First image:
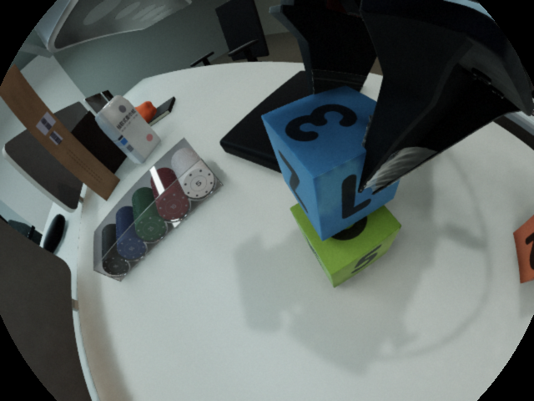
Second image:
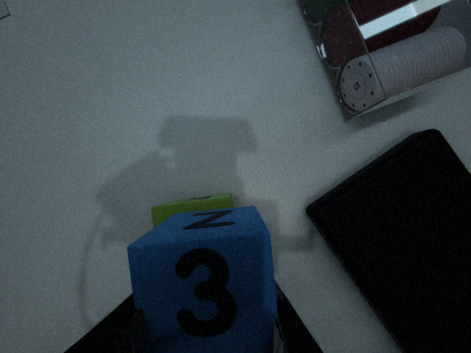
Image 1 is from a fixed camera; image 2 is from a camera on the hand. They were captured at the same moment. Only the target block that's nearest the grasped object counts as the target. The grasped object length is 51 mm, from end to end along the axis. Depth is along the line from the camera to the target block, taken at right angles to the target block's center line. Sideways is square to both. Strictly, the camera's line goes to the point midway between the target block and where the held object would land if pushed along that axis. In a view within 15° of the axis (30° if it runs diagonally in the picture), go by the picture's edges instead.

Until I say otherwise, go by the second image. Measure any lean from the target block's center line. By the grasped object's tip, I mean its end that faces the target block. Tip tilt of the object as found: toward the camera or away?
As found, the tip is tilted 2.9° toward the camera.
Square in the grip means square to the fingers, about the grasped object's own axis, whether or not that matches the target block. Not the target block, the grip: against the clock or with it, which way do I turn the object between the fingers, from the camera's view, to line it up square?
with
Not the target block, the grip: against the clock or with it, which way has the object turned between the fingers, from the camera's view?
against
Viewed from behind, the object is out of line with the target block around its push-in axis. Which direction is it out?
Clockwise
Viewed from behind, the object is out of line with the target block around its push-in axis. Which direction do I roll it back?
Counterclockwise
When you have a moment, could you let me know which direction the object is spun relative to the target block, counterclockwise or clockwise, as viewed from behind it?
Clockwise
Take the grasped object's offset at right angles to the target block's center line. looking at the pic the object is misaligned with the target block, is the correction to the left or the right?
to the left
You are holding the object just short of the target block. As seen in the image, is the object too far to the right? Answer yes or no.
Yes
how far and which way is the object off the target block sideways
16 mm right
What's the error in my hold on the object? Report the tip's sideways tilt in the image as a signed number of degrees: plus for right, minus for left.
-1.6°
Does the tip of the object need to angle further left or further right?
Further right
